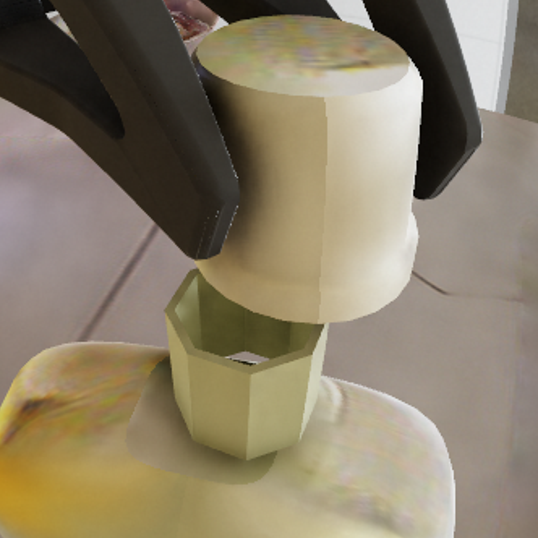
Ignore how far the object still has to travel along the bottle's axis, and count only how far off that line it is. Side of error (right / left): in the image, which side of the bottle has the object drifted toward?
Right
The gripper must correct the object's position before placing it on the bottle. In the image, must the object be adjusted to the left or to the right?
To the left
